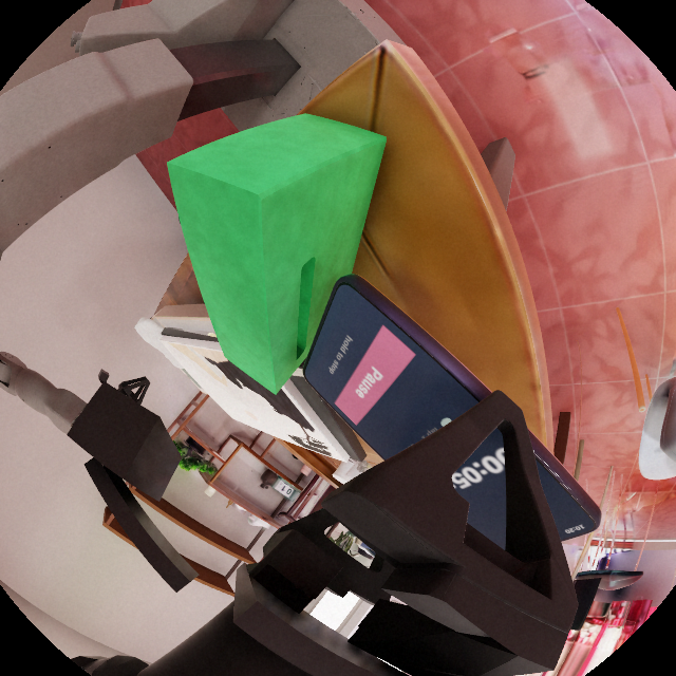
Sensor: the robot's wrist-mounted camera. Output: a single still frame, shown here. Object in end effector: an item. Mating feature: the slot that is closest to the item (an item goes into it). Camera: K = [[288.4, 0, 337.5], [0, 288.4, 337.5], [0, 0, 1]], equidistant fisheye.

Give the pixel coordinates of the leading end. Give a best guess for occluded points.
[320, 329]

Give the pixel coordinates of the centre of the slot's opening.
[303, 318]

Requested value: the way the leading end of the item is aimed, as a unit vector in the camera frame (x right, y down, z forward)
[-0.69, -0.66, 0.30]

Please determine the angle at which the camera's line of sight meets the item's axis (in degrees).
69°

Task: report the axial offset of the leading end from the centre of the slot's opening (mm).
10 mm

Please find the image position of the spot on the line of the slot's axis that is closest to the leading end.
[319, 327]

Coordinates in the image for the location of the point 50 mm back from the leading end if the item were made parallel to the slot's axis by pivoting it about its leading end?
[406, 381]

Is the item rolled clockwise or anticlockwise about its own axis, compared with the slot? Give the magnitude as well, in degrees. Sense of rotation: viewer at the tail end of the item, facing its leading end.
clockwise, 13°

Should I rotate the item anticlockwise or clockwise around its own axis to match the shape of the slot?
anticlockwise

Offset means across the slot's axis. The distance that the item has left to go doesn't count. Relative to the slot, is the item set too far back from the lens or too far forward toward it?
Too far back from the lens, 3 mm.

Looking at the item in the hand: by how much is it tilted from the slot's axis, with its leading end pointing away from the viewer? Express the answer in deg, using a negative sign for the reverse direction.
+8
